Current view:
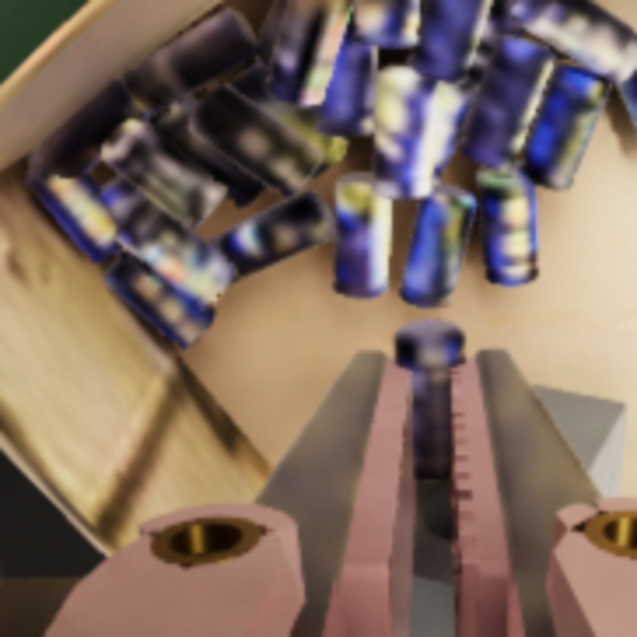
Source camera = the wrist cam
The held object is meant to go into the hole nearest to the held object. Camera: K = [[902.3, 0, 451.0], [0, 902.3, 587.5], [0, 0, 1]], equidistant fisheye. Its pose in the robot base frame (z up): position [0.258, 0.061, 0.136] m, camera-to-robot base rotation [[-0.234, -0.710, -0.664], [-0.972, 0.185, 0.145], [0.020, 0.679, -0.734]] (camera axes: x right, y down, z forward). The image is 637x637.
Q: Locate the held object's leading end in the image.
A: (433, 469)
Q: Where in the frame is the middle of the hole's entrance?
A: (468, 513)
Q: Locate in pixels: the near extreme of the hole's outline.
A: (470, 543)
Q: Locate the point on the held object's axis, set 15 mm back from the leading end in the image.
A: (429, 354)
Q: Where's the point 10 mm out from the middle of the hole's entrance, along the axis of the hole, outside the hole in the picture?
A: (465, 448)
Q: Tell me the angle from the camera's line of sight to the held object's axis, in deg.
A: 64°
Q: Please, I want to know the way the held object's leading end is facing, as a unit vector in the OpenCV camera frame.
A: [0.02, 0.83, 0.56]
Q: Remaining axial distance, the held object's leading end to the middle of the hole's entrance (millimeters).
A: 7.1 mm
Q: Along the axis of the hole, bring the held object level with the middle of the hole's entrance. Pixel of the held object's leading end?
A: (437, 514)
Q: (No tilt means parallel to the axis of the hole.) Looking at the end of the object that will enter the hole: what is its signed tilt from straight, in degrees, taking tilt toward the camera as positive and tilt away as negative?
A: 9°
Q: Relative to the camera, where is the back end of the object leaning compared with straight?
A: Away from the camera
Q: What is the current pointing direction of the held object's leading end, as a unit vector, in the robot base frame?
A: [-0.97, 0.21, 0.15]
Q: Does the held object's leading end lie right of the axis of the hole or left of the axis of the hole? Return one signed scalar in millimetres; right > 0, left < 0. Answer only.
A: -4.0
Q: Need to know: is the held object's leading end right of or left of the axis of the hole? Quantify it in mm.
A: Left, 4.0 mm
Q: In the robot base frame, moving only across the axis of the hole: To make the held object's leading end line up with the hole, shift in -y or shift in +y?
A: -y
